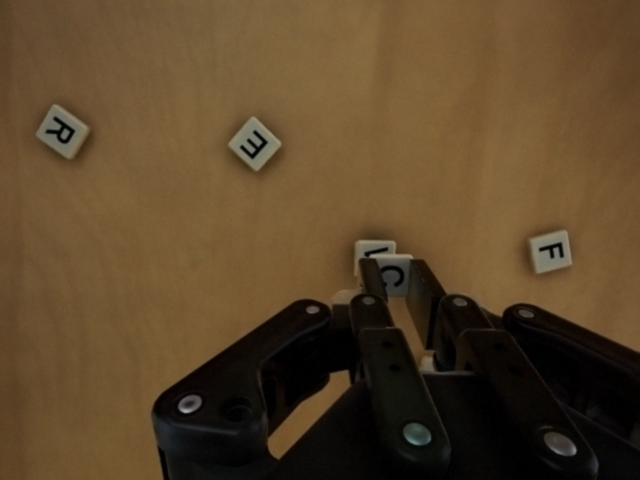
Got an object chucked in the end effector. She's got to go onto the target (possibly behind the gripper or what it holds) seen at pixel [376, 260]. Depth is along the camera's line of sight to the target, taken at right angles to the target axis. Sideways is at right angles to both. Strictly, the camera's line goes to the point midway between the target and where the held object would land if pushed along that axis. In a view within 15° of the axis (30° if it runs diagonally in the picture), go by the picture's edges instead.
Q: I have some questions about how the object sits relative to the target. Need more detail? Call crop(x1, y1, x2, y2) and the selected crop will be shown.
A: crop(330, 220, 430, 320)
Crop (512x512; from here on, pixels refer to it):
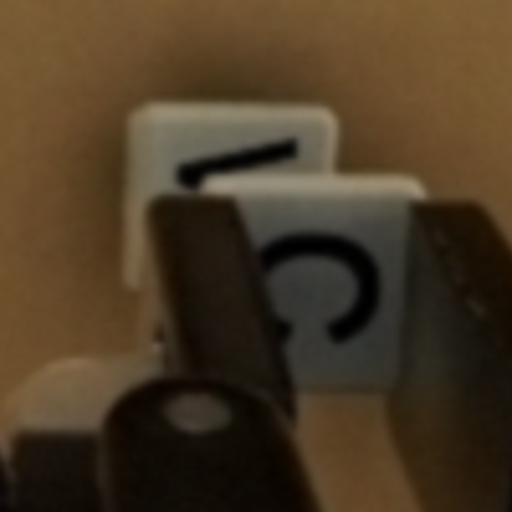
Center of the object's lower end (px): x=303, y=276
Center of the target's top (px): x=236, y=206
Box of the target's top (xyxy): [135, 109, 340, 301]
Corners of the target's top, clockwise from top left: x=141, y=109, x=340, y=113, x=329, y=301, x=135, y=298
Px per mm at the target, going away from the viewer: 10.0
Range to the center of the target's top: 19.4 cm
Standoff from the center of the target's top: 20.6 mm
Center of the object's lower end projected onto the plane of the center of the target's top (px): x=268, y=210
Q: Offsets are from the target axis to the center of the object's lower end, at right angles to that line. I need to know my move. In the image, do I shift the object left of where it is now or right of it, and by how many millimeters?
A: Left of it, 2.6 mm
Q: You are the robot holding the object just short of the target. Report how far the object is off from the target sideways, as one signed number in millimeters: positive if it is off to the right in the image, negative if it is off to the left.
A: +2.6 mm
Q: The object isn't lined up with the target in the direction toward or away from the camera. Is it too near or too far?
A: Too far
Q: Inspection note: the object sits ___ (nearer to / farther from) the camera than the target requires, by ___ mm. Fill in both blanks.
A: Farther from, 1.8 mm
